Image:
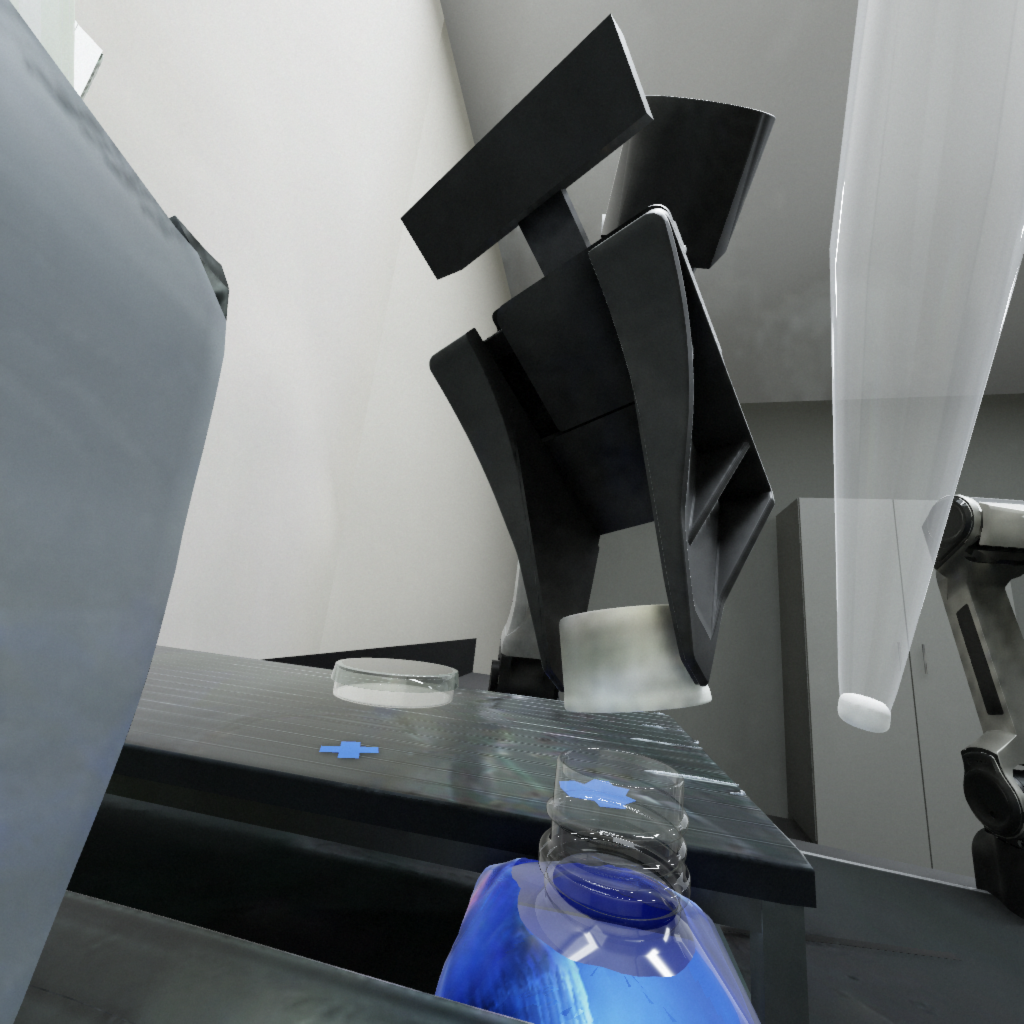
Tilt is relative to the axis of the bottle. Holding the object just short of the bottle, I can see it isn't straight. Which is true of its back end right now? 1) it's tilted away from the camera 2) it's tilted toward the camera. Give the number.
1
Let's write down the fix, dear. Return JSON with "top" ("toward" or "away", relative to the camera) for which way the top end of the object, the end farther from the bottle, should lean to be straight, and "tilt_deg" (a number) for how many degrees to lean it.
{"top": "toward", "tilt_deg": 3.3}
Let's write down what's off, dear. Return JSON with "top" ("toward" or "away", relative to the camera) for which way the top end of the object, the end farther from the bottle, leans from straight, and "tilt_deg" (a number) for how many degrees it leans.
{"top": "away", "tilt_deg": 3.3}
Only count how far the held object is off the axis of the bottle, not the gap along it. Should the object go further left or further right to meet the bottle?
left
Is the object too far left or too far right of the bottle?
right
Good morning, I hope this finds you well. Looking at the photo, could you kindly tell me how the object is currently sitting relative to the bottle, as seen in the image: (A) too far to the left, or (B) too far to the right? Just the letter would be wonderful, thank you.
B
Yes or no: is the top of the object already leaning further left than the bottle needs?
yes
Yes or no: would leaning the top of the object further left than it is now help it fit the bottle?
no
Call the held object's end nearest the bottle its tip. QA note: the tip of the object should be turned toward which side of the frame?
Left
